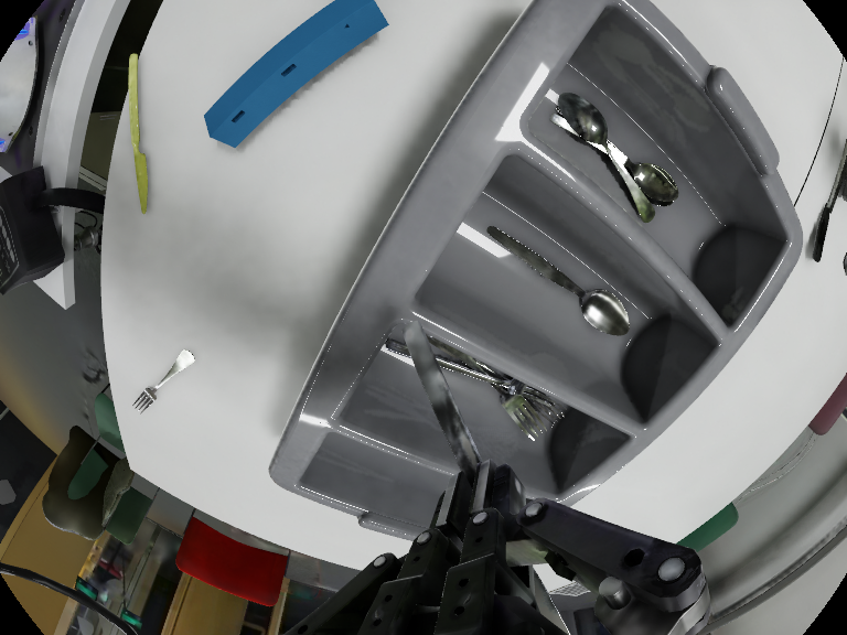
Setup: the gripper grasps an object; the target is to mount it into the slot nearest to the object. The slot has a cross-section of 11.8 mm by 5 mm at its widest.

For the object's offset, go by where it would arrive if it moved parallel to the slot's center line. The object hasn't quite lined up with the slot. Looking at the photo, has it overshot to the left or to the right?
It has overshot to the left.
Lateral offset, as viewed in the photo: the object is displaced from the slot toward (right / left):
Left
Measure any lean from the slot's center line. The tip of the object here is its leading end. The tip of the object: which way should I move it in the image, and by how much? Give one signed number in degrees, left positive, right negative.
4°
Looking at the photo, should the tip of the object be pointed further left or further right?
It should be pointed further left.
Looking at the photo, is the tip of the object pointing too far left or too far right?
It's pointing too far right.
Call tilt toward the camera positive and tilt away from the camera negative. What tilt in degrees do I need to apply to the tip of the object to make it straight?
+20°
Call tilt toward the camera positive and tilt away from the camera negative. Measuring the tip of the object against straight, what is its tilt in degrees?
-20°
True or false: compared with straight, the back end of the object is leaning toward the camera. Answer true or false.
true
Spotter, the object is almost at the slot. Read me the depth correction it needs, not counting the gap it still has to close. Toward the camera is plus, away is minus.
+4.5 mm
